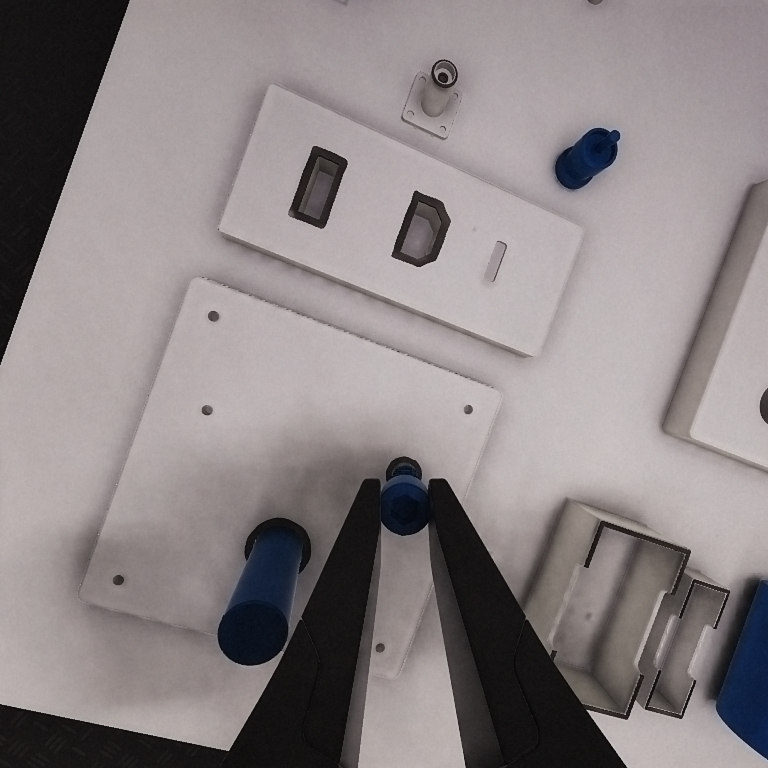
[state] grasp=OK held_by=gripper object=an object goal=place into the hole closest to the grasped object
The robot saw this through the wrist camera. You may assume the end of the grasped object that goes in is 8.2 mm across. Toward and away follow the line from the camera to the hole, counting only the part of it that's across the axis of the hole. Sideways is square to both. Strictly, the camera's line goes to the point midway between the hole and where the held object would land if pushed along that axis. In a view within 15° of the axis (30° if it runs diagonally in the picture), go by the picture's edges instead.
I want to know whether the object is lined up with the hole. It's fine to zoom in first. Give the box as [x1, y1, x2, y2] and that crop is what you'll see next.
[360, 410, 460, 510]
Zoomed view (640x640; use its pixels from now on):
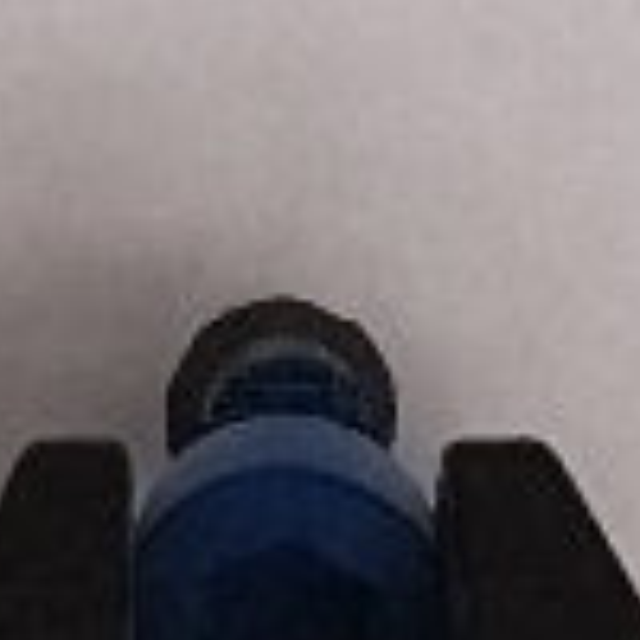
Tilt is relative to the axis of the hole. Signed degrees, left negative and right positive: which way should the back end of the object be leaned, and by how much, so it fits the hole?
+8°
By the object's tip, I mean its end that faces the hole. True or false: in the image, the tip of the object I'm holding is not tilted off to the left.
True
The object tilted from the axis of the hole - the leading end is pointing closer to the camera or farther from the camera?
farther
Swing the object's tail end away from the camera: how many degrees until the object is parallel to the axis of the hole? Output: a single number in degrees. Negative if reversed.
8
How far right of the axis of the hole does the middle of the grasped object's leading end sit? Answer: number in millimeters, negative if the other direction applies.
-0.2
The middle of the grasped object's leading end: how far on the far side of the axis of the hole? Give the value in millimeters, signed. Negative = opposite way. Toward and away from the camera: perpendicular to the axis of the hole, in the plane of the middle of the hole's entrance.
-3.5
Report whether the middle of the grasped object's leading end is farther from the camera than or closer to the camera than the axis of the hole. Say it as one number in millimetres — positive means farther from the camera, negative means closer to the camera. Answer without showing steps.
-3.5
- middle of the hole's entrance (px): (281, 415)
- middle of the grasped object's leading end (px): (290, 437)
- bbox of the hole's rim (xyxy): [201, 336, 360, 494]
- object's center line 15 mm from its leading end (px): (288, 531)
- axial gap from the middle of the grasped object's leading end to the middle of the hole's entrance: 12.9 mm
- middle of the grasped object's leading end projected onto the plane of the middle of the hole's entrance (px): (246, 364)
